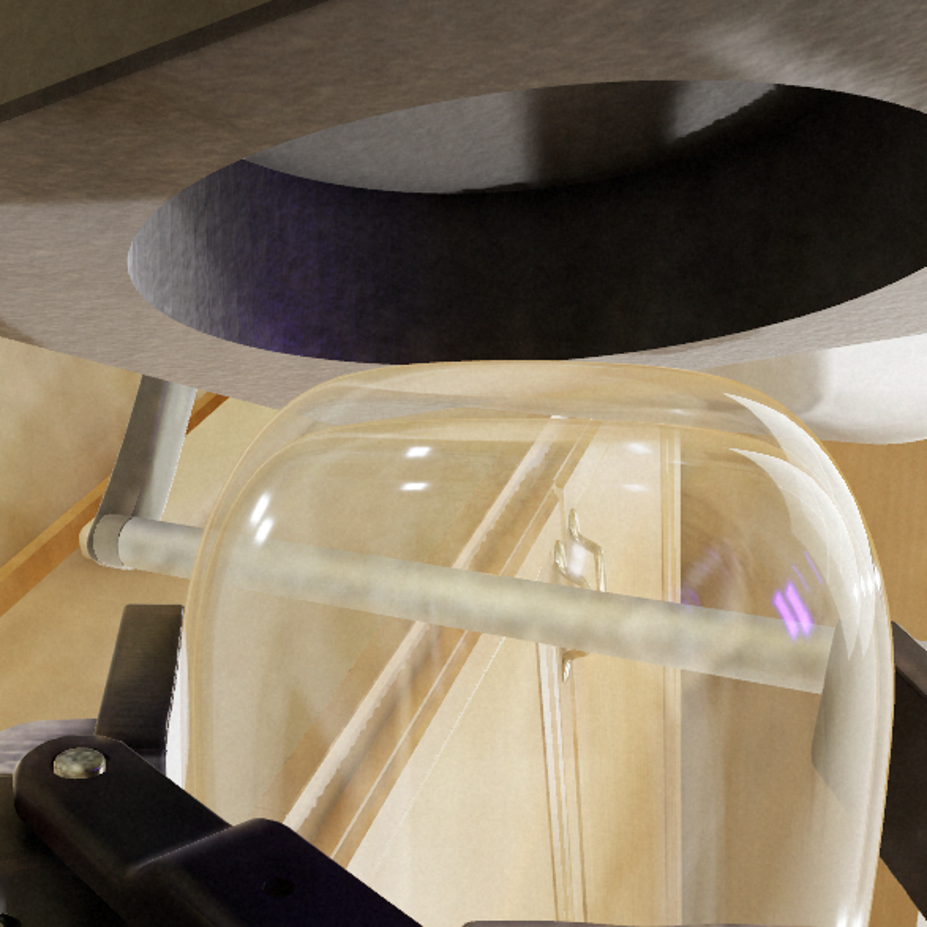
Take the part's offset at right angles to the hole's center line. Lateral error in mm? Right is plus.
-1 mm
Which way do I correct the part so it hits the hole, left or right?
right
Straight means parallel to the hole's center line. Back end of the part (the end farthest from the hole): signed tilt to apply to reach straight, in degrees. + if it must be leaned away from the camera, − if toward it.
-6°
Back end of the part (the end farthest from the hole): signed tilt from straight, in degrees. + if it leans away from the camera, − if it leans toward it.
6°
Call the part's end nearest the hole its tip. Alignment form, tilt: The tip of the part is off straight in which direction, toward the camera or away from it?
The tip is off straight by 6° toward the camera.
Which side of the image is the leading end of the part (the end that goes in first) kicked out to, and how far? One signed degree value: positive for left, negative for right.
-5°
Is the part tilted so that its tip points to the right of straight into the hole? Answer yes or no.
yes
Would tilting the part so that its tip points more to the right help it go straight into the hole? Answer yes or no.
no
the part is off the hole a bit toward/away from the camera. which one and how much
away, 23 mm
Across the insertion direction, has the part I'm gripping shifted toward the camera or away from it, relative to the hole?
It has shifted away from the camera.
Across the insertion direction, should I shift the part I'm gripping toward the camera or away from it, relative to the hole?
I should shift it toward the camera.
